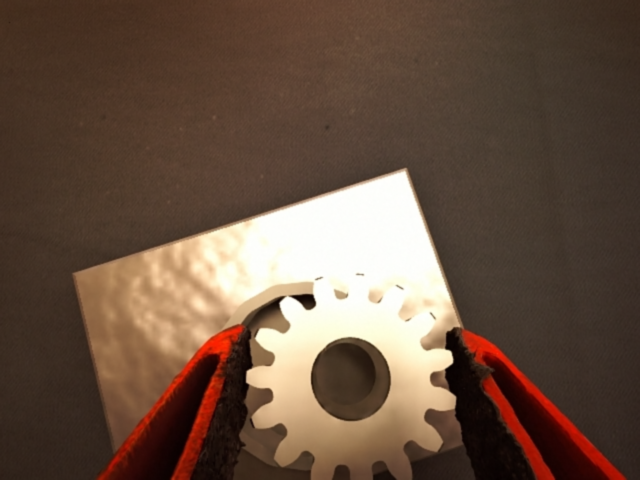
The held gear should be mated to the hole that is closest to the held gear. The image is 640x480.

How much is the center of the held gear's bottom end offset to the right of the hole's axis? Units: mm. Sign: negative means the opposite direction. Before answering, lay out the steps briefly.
Leading end at [345, 373], hole at [300, 373]
Gap along the axis ≈ 20.5 mm
Pushed straight in, it lands at [344, 360]
Its miss has a component of 43.7 px to the right
Scale that way ≈ 3.27 px/mm
Offset = 43.7 / 3.27 = 13.4 mm
Final answer: 13.4

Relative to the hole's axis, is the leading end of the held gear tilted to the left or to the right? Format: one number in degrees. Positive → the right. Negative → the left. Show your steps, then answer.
Leading end at [345, 373]
20 mm back along its center line: [349, 376]
If it were straight, that would be at [348, 391]
The difference has a component of 1.1 px to the right
At about 4.78 px/mm, that's 1.1 / 4.78 = 0.2 mm
Its tail end leans asin(0.2 / 20) = 1° that way, so its leading end points to the left
Final answer: -1

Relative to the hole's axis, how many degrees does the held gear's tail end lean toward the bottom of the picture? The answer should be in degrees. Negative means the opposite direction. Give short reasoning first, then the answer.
Leading end at [345, 373]
20 mm back along its center line: [349, 376]
If it were straight, that would be at [348, 391]
The difference has a component of 14.2 px toward the top of the picture
At about 4.94 px/mm, that's 14.2 / 4.94 = 2.9 mm
Its tail end leans asin(2.9 / 20) = 8° that way, so its leading end points toward the bottom of the picture
Final answer: -8

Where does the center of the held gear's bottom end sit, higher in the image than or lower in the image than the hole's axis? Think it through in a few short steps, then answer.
Leading end at [345, 373], hole at [300, 373]
Gap along the axis ≈ 20.5 mm
Pushed straight in, it lands at [344, 360]
Its miss has a component of 12.8 px toward the top of the picture
Scale that way ≈ 3.37 px/mm
Offset = 12.8 / 3.37 = 3.8 mm
Final answer: Higher

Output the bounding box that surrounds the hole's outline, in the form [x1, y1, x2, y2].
[222, 294, 378, 456]

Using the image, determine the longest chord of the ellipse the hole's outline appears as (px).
162

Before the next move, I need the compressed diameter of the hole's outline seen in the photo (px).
156

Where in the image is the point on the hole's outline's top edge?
[300, 293]

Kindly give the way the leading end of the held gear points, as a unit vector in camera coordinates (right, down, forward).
[0.02, 0.27, 0.96]

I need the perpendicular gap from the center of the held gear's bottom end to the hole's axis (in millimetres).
13.9
